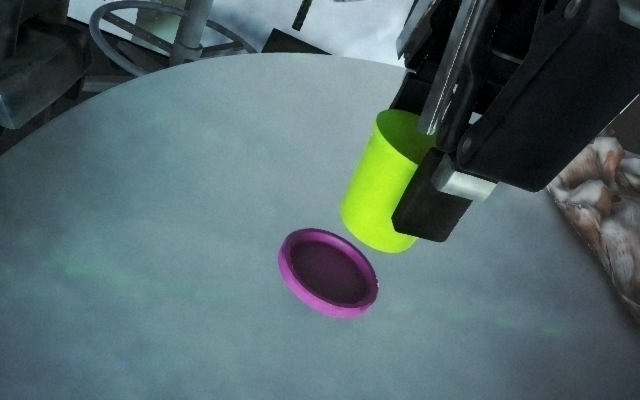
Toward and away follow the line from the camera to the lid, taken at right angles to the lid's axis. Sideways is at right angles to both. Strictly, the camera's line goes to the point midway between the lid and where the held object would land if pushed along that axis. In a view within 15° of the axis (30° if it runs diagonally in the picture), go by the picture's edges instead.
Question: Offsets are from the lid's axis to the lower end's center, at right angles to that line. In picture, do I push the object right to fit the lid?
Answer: No
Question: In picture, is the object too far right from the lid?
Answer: Yes
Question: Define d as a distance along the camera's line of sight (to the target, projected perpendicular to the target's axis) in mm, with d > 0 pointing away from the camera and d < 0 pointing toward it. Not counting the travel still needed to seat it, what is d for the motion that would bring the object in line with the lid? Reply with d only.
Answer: -8.8
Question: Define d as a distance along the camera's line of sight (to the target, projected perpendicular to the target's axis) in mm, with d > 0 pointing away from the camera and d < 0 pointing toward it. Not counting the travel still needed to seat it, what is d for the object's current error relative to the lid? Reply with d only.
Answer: 8.8
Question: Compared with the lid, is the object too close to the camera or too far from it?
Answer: Too far
